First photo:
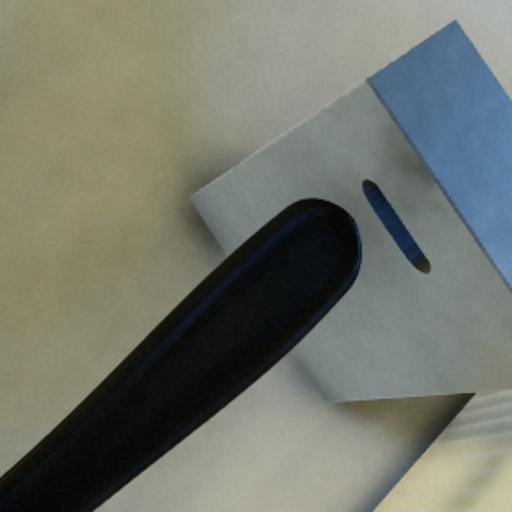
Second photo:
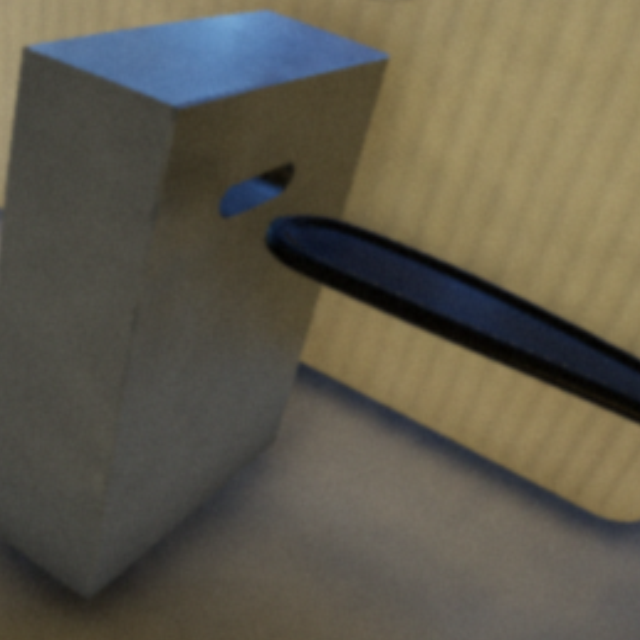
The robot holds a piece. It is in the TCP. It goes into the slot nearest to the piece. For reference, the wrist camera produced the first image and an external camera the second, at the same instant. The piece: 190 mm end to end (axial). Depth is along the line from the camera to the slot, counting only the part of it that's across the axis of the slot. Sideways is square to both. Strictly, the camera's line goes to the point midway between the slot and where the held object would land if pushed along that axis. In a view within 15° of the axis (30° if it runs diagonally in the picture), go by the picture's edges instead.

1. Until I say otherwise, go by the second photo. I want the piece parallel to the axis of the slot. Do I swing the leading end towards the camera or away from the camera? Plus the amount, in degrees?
3 deg away
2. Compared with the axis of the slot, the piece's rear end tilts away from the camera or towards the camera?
Away
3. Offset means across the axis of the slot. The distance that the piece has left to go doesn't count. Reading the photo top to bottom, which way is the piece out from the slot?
Toward the bottom
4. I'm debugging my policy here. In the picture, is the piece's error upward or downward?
Downward
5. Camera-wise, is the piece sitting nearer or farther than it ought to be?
nearer
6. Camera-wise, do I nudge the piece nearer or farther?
farther
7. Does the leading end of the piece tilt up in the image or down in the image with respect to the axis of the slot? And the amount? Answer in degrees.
1 deg down
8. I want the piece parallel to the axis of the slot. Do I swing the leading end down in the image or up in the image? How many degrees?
1 deg up
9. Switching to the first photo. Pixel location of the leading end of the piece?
[349, 218]
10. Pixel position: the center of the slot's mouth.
[395, 227]
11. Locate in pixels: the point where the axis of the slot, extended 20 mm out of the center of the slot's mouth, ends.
[326, 284]
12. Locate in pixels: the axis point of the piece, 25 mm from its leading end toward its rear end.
[260, 299]
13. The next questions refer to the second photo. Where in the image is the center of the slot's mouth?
[258, 190]
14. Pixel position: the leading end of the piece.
[272, 225]
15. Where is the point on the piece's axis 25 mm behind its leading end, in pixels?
[428, 296]
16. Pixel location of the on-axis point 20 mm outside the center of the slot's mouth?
[371, 243]
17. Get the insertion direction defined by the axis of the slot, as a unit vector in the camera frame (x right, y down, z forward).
[-0.83, -0.46, 0.33]
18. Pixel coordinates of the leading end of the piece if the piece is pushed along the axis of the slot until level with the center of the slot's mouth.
[233, 206]
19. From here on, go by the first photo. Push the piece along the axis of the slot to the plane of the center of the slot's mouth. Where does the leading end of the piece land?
[372, 199]
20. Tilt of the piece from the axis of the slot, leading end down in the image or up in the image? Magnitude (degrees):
3 deg up
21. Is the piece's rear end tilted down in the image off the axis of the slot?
Yes
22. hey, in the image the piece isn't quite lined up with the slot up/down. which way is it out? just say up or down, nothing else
up
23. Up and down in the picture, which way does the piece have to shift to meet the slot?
Down
